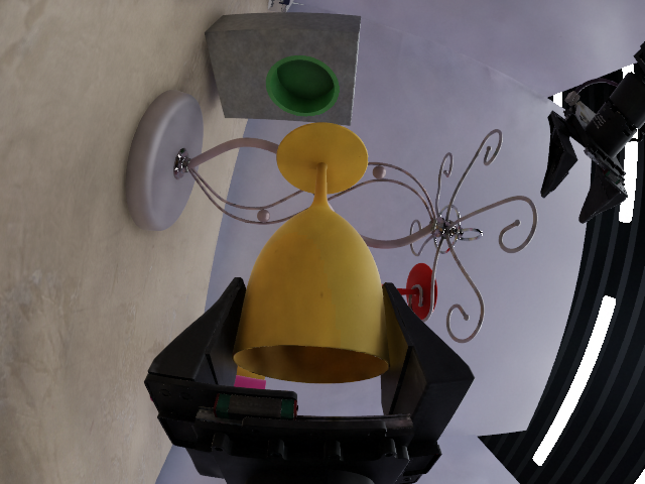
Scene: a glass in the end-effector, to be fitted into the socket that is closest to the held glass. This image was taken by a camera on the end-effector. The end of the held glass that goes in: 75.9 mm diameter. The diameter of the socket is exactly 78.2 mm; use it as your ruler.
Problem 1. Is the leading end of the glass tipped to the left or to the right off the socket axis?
Left
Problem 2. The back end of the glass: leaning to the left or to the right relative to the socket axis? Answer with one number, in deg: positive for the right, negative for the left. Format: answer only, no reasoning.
4
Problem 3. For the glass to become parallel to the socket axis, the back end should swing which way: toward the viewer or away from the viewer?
Away
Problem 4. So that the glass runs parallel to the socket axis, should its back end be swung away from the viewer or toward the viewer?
Away
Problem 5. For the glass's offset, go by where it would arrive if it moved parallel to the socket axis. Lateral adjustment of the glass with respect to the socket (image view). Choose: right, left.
Left
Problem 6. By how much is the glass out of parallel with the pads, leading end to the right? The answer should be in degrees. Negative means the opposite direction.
2
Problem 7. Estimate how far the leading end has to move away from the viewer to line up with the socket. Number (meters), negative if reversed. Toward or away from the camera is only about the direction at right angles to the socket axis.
0.0313
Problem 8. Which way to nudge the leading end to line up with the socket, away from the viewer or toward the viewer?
Away
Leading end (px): (322, 159)
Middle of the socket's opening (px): (302, 87)
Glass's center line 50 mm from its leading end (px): (319, 203)
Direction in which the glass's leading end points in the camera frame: [0.04, -0.81, 0.59]
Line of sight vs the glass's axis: 39 deg
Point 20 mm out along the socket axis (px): (298, 96)
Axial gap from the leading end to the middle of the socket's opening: 0.1432 m
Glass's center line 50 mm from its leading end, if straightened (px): (313, 207)
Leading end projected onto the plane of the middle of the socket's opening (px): (338, 74)
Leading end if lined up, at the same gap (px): (274, 172)
